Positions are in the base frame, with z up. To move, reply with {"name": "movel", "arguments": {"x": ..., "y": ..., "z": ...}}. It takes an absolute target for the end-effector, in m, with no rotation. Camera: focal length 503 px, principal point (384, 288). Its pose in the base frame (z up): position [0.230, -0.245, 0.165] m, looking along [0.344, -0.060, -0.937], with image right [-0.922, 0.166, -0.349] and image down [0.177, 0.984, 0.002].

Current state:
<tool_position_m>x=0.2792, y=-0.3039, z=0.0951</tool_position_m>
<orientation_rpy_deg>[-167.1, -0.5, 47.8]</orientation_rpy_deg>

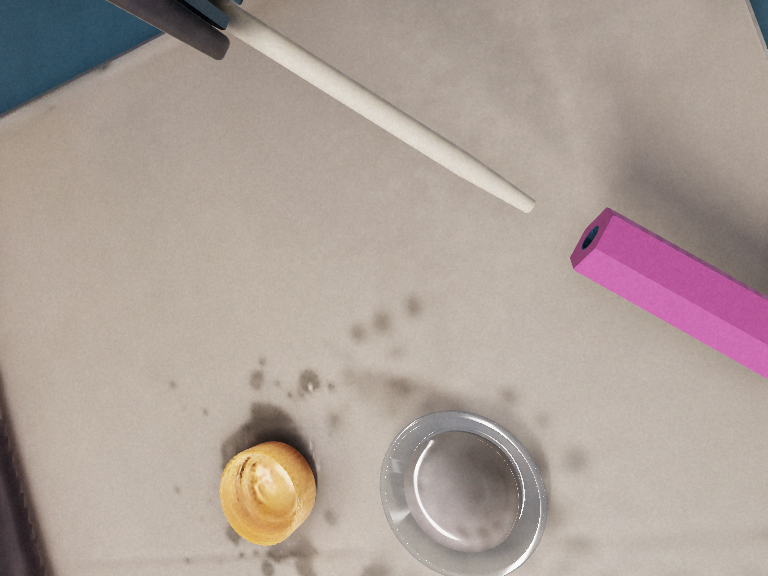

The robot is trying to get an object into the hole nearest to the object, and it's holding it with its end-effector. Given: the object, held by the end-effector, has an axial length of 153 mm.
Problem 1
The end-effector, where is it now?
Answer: x=0.2792, y=-0.3039, z=0.0951
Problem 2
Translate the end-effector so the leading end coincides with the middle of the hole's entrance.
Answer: {"name": "movel", "arguments": {"x": 0.2687, "y": -0.2954, "z": 0.0896}}
